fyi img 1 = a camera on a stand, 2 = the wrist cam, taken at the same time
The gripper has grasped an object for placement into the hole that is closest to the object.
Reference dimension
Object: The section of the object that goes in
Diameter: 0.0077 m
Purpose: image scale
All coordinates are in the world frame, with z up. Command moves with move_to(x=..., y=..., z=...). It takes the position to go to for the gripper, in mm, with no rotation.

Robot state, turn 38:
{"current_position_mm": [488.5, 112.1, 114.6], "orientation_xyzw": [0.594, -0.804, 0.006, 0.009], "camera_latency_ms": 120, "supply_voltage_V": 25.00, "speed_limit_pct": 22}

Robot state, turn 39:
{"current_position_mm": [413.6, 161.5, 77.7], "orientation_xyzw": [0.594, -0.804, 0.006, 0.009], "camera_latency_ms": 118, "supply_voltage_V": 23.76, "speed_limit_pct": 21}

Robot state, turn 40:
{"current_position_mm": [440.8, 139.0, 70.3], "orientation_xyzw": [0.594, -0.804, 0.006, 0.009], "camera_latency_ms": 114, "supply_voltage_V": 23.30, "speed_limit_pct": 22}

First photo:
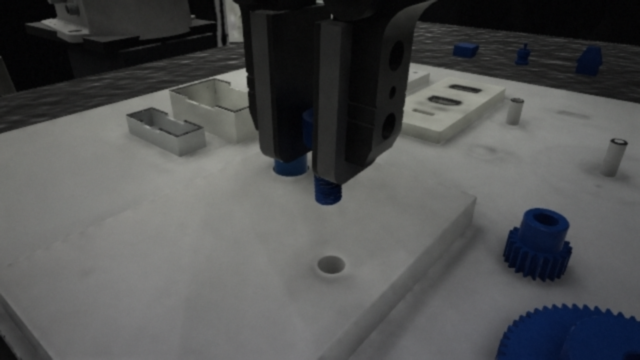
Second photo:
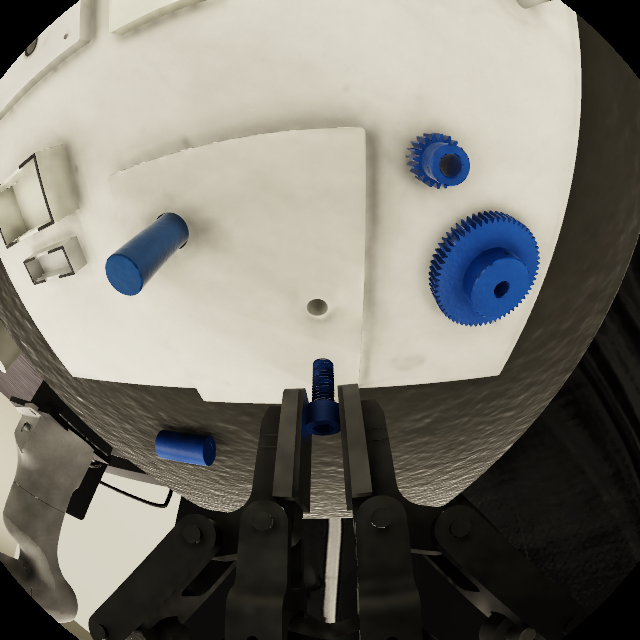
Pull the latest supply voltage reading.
23.30 V

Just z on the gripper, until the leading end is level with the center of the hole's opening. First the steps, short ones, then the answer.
Now at [440.8, 139.0, 70.3]
Move by [0.0, 0.0, -28.9]
x: 440.8 + 0.0 = 440.8
y: 139.0 + 0.0 = 139.0
z: 70.3 - 28.9 = 41.4
=> move_to(x=440.8, y=139.0, z=41.4)
